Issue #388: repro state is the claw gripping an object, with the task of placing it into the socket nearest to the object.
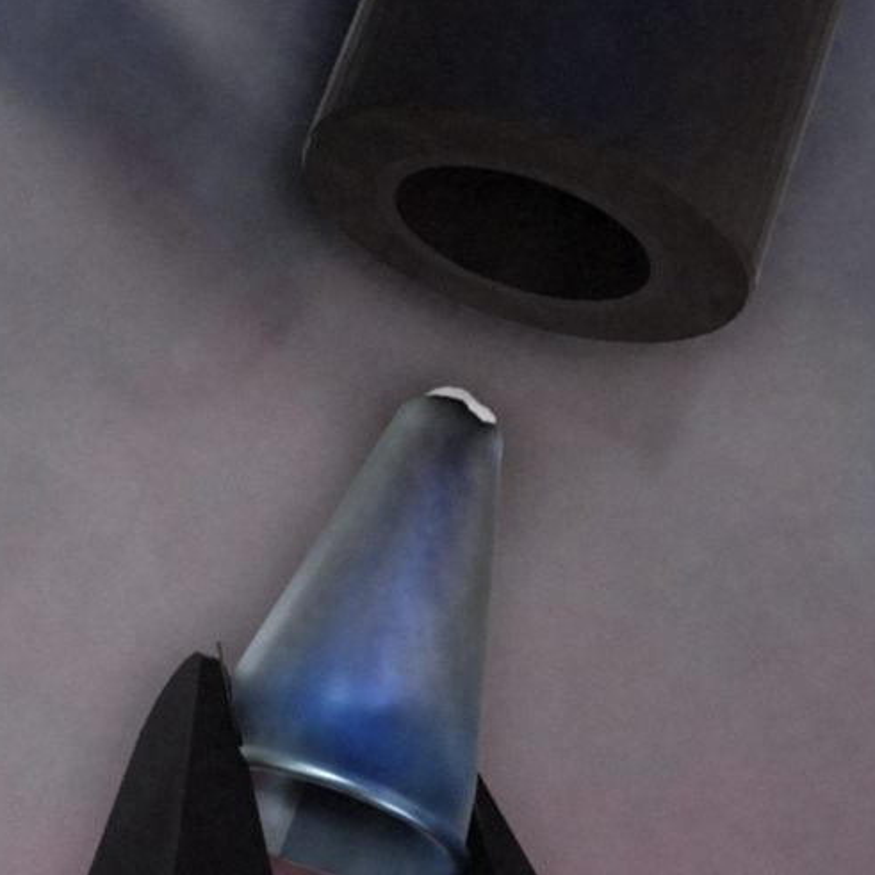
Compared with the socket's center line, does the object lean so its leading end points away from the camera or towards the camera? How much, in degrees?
Away, 13°
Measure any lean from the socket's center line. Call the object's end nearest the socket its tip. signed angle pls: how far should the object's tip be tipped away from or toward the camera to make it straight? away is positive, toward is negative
-13°
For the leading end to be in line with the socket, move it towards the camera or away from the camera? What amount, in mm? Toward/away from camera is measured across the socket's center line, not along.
Towards, 5.8 mm
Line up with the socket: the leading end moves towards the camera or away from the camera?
Towards
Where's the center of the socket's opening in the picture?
(520,237)
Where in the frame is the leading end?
(460,402)
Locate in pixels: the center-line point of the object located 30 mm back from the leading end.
(320,819)
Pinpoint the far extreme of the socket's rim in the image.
(503,284)
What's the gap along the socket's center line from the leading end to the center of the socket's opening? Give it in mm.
10.0 mm
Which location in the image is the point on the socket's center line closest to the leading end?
(471,375)
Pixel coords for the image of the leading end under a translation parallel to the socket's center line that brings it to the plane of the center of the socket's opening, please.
(507,269)
